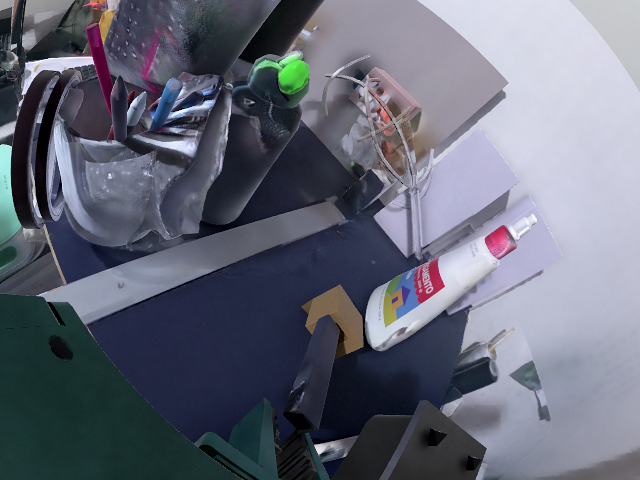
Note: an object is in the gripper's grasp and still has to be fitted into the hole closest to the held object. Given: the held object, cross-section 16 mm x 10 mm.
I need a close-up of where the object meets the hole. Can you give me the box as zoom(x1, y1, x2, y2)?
zoom(270, 280, 380, 390)
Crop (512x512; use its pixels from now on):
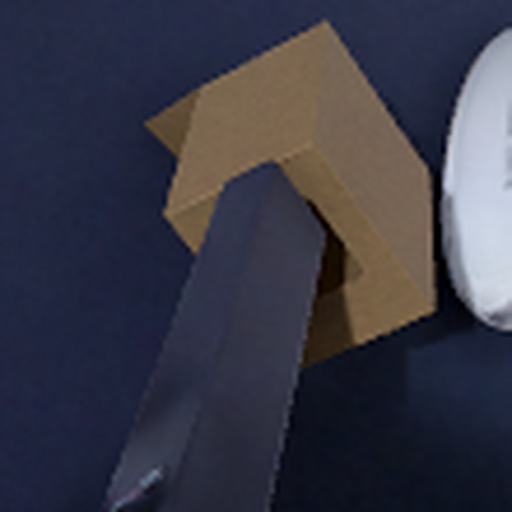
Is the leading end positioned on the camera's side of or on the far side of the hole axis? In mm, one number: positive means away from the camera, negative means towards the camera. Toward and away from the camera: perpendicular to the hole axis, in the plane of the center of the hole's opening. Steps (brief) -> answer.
Leading end at (275, 208), hole at (303, 250)
Gap along the axis ≈ 1.7 mm
Pushed straight in, it lands at (276, 202)
Its miss has a component of 44.7 px towards the camera
Scale that way ≈ 5.21 px/mm
Offset = 44.7 / 5.21 = 8.6 mm
Answer: -8.6
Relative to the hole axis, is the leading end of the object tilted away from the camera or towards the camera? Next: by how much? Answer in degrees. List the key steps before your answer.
Leading end at (275, 208)
50 mm back along its center line: (217, 410)
If it were straight, that would be at (240, 430)
The difference has a component of 15.8 px towards the camera
At about 5.84 px/mm, that's 15.8 / 5.84 = 2.7 mm
Its back end leans asin(2.7 / 50) = 3° that way, so its leading end points away from the camera
Answer: 3° away
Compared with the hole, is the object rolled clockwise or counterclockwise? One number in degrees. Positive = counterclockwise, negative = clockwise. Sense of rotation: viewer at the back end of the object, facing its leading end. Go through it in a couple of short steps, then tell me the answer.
Across its leading end, its midline runs from (247, 167) to (302, 247)
Matched to the hole, that would run from (247, 167) to (302, 247)
So it's rolled about 0°
Answer: 0
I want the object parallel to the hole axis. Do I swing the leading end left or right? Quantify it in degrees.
3° left
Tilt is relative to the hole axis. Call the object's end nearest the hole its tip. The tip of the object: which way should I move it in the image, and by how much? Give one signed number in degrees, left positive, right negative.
3°
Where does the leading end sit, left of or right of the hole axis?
Left
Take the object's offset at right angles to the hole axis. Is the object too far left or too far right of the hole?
left
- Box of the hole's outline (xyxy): [237, 192, 367, 305]
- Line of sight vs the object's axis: 31°
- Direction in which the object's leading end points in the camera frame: [0.17, -0.22, 0.96]
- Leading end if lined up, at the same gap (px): (302, 256)
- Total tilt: 5°
